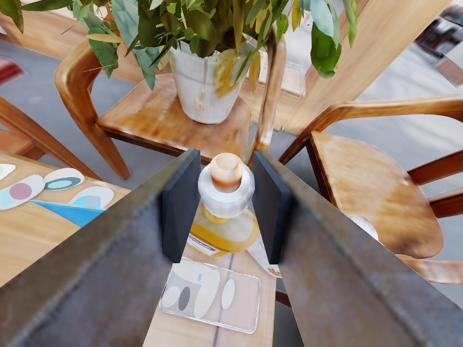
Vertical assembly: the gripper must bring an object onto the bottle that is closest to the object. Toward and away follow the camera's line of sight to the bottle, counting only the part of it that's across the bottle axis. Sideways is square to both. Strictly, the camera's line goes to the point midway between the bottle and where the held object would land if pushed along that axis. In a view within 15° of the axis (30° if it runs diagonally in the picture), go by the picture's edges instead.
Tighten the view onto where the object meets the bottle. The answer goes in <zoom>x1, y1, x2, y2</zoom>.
<zoom>170, 140, 280, 250</zoom>
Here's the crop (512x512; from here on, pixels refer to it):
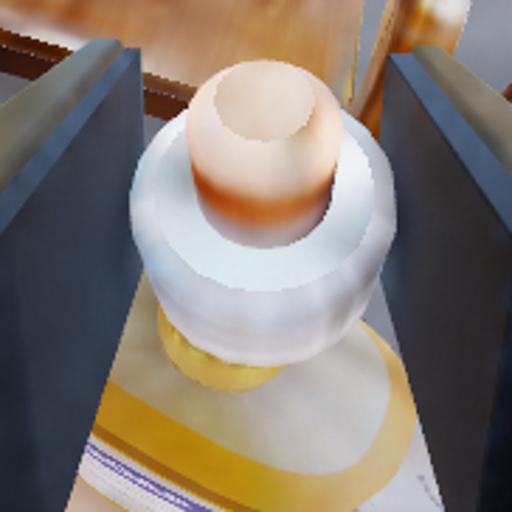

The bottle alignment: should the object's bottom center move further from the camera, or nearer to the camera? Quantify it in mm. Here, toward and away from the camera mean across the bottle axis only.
0.1 mm further

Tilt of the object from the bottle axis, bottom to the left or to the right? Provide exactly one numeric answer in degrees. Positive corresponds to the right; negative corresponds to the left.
9.8

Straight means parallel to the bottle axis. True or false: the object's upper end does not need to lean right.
false

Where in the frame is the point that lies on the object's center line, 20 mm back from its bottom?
(264, 182)

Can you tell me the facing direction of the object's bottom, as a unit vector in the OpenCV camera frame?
[-0.03, 0.51, 0.86]

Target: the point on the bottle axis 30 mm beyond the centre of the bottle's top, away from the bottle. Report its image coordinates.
(284, 201)

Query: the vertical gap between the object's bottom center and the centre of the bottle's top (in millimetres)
14.6

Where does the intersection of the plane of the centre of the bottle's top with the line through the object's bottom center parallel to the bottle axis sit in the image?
(247, 288)

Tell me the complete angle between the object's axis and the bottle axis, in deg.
10.3
